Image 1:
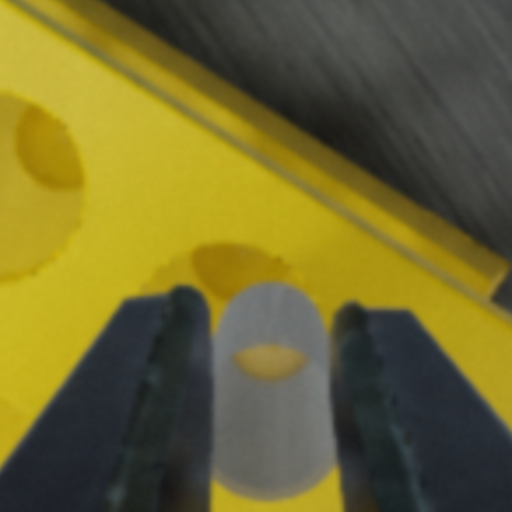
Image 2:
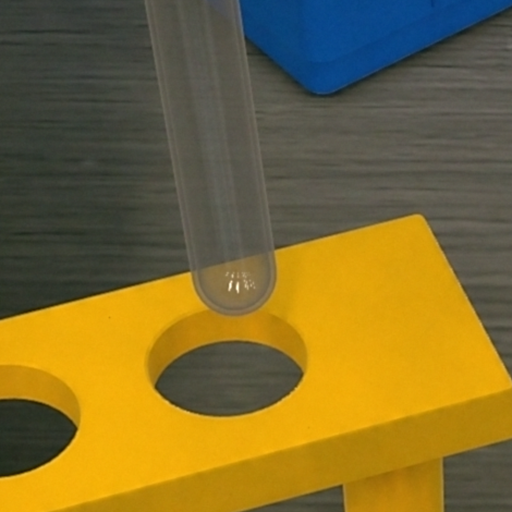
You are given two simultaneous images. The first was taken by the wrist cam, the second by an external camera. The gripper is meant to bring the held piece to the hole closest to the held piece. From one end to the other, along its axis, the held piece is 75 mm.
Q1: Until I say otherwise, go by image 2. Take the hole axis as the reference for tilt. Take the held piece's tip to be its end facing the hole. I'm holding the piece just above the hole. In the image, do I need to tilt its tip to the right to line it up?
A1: No
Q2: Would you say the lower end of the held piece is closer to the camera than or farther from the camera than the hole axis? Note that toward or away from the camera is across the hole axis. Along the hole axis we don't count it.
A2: farther
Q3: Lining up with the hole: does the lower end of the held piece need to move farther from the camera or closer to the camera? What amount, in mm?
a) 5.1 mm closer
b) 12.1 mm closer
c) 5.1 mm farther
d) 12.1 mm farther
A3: a
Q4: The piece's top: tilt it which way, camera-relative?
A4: Toward the camera.
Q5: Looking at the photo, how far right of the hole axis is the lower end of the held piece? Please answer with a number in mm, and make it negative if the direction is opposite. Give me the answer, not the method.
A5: 2.2
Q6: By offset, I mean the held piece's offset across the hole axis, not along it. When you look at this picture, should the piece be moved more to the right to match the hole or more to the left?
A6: left
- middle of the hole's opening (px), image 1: [224, 340]
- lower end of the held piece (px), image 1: [271, 330]
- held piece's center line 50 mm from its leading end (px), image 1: [269, 380]
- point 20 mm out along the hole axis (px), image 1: [218, 373]
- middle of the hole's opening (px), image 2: [227, 359]
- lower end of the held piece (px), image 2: [239, 306]
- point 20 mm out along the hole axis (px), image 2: [217, 248]
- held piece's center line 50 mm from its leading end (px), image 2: [192, 4]
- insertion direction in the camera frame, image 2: [0.03, 0.75, 0.66]
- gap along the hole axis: 4.6 mm
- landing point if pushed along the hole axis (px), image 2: [241, 332]
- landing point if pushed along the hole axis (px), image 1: [271, 324]
